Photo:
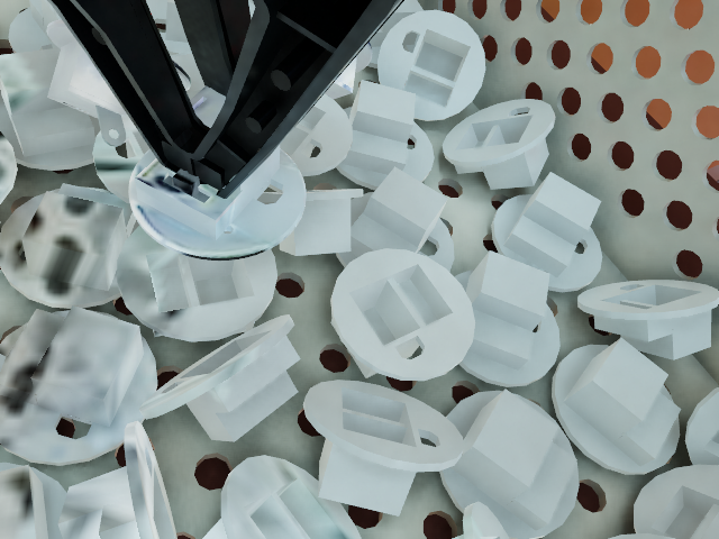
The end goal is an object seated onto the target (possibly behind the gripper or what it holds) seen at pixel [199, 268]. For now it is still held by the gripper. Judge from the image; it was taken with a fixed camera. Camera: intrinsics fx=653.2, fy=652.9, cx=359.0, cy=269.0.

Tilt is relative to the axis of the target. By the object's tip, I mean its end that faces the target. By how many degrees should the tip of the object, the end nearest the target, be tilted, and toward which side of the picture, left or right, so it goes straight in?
4° to the left
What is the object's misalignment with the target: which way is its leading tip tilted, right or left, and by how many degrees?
Right, 4 degrees
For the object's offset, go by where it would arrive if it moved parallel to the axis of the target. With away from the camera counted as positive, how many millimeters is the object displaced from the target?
5 mm
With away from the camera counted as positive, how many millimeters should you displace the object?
-5 mm
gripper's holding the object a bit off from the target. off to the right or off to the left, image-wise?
to the right
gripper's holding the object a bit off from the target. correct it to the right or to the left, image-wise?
to the left
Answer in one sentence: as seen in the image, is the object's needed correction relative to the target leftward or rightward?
Its needed correction is leftward.
